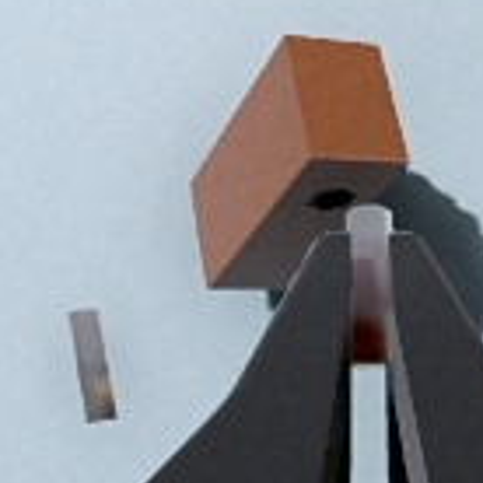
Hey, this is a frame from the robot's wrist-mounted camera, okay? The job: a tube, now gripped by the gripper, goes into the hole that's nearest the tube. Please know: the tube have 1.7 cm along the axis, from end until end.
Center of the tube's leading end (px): (369, 213)
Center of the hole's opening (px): (331, 199)
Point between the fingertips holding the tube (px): (369, 276)
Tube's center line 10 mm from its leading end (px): (369, 300)
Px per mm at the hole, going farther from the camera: 3.9
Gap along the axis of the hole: 5 mm
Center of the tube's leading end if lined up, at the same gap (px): (340, 238)
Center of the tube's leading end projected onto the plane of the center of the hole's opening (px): (359, 174)
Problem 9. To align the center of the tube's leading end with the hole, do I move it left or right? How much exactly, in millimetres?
4 mm left
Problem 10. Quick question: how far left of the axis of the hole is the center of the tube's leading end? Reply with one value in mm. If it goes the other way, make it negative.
-4
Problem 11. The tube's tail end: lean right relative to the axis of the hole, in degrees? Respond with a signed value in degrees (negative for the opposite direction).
-12
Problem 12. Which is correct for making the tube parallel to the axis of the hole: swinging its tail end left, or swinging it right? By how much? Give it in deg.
12 degrees right
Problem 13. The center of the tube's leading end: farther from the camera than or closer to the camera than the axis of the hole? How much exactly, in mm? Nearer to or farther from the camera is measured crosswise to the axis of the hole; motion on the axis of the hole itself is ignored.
5 mm closer
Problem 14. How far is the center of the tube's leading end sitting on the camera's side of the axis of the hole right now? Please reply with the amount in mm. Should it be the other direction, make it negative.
5
